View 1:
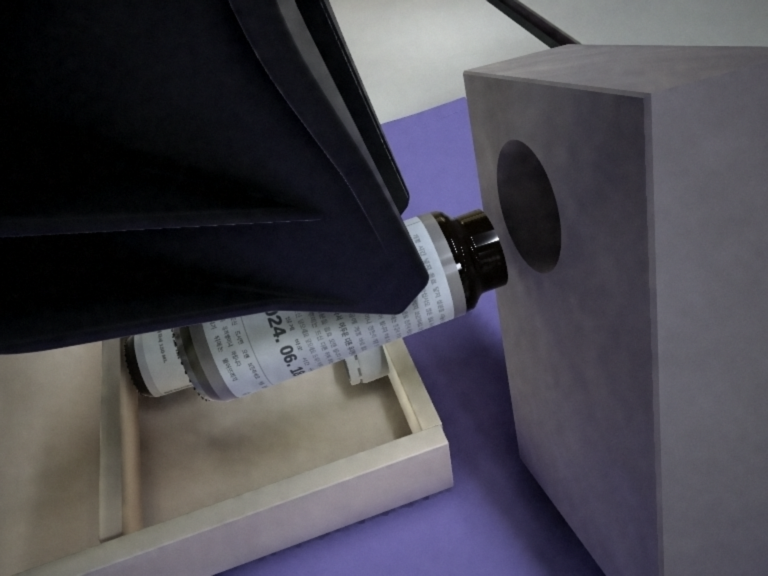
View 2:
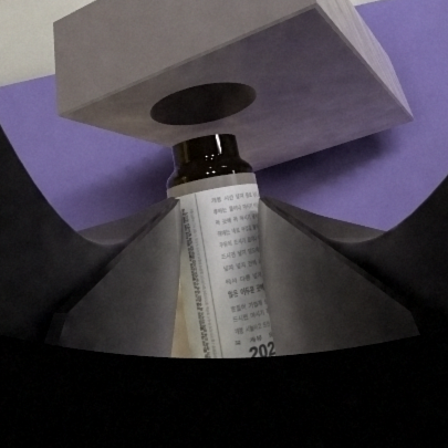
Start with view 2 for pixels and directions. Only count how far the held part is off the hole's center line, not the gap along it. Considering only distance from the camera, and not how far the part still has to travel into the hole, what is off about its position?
It is too far from the camera
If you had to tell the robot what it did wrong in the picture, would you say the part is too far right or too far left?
I'd say it's too far left.
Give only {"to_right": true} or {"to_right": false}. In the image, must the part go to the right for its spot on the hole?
{"to_right": true}
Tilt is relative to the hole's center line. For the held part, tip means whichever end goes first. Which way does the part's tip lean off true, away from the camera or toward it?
Toward
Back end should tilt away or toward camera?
toward
